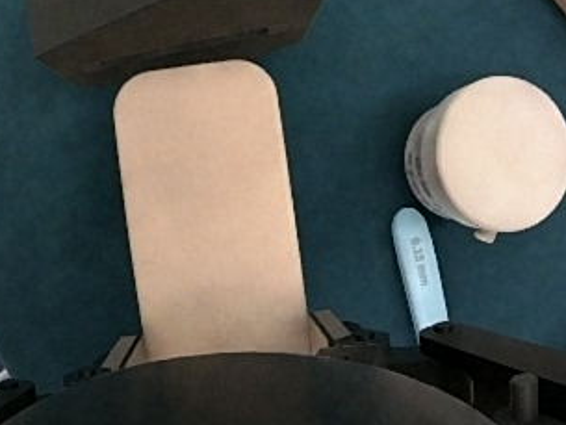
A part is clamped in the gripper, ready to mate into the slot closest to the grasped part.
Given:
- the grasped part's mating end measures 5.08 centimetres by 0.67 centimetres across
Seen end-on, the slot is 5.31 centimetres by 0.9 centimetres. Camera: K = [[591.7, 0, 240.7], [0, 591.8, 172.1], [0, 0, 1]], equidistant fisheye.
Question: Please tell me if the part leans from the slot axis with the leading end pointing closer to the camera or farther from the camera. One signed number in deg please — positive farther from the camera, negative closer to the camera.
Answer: 1.1
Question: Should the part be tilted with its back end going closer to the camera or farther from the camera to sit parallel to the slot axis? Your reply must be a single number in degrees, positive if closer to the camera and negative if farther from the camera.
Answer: -1.1
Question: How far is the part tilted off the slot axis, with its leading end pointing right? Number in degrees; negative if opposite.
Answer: 4.1
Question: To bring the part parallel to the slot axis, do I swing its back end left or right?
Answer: Right
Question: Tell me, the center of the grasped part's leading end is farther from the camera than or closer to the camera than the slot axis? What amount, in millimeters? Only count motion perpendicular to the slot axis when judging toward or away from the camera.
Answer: Can't tell exactly from this view: somewhere between 1.0 mm farther and 11.0 mm farther. A closer look or another angle would help.
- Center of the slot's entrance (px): (184, 46)
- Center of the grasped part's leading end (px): (190, 66)
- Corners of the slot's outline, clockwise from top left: (98, 62), (269, 26), (267, 33), (104, 68)
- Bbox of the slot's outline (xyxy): [98, 26, 269, 68]
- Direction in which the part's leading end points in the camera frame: [-0.14, -0.99, 0.05]
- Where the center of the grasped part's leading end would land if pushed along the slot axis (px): (186, 48)
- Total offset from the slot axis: 2.4 mm
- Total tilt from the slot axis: 4.3 degrees
